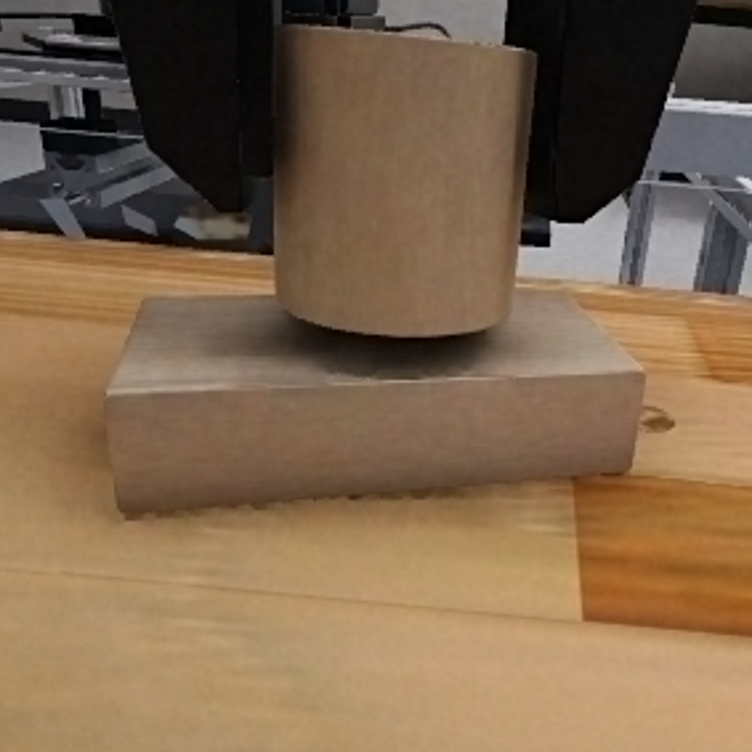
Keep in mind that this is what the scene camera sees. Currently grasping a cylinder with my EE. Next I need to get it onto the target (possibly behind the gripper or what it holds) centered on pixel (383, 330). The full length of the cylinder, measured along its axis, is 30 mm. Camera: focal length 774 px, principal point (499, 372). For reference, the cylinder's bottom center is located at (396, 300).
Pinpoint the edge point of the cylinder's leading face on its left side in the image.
(276, 293)
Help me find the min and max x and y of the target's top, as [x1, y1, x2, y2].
[99, 290, 650, 393]
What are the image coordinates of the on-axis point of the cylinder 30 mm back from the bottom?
(407, 41)
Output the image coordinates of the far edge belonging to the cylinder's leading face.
(396, 272)
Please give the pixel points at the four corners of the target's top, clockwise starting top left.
(140, 295), (568, 290), (650, 369), (99, 393)
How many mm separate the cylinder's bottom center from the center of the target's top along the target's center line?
4 mm
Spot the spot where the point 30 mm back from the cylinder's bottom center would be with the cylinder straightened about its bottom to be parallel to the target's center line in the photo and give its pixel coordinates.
(403, 41)
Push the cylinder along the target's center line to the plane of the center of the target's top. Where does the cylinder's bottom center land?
(395, 329)
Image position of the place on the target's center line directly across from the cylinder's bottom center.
(384, 301)
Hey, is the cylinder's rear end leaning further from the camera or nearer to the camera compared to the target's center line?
further
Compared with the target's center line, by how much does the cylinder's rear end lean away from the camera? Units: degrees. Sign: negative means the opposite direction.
4
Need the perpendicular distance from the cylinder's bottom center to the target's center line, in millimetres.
2 mm
